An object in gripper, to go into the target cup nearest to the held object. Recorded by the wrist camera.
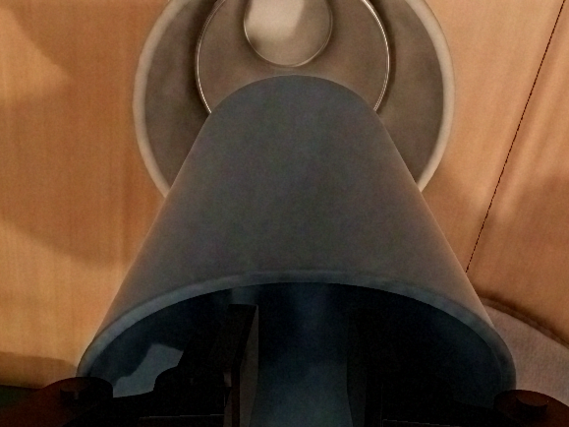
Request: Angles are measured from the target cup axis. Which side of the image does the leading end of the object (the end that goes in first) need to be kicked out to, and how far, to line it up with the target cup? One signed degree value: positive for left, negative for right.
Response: 2°

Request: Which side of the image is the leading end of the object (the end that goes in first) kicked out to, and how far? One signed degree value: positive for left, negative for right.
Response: -2°

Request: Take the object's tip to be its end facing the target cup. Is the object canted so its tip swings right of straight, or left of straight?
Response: Right

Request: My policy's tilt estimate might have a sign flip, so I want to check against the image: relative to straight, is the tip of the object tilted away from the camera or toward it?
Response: The tip is tilted toward the camera.

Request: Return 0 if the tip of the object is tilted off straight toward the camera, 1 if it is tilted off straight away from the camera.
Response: 0

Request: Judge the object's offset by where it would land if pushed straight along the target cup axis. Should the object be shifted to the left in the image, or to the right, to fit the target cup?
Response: It should be shifted to the right.

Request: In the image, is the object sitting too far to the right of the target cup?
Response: No

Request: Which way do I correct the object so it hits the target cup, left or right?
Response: right

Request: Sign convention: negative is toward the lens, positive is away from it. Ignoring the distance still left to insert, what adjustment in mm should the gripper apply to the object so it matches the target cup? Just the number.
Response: -4.9

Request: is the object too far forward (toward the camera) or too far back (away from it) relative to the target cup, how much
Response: too far back, 4.9 mm
